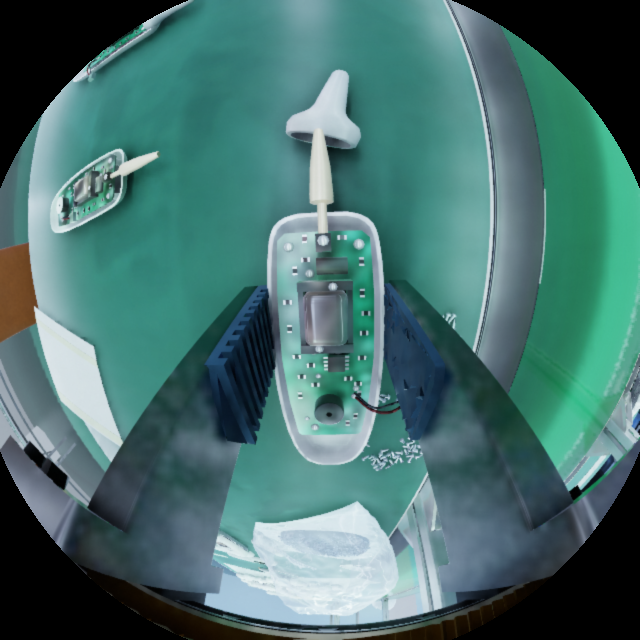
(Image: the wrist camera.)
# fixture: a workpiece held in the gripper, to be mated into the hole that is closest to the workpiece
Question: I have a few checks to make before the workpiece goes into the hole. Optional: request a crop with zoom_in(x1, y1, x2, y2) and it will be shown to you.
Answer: zoom_in(250, 50, 430, 230)
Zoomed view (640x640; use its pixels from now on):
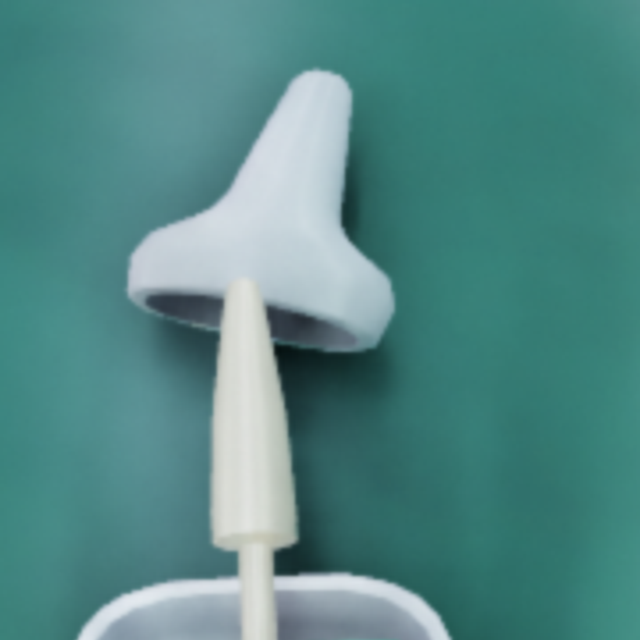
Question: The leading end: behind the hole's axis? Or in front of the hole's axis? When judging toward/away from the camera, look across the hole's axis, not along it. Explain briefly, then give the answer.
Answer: Leading end at (242, 286), hole at (250, 318)
Gap along the axis ≈ 2.5 mm
Pushed straight in, it lands at (249, 263)
Its miss has a component of 53.9 px toward the viewer
Scale that way ≈ 3.95 px/mm
Offset = 53.9 / 3.95 = 13.6 mm
=> in front
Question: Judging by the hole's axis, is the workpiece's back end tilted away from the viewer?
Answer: no
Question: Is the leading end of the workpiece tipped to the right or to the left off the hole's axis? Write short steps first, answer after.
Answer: Leading end at (242, 286)
30 mm back along its center line: (257, 607)
If it were straight, that would be at (157, 603)
The difference has a component of 95.8 px to the right
At about 12.29 px/mm, that's 95.8 / 12.29 = 7.8 mm
Its back end leans asin(7.8 / 30) = 15° that way, so its leading end points to the left
=> left
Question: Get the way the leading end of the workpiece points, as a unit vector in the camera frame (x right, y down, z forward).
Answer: [-0.04, -0.97, -0.23]
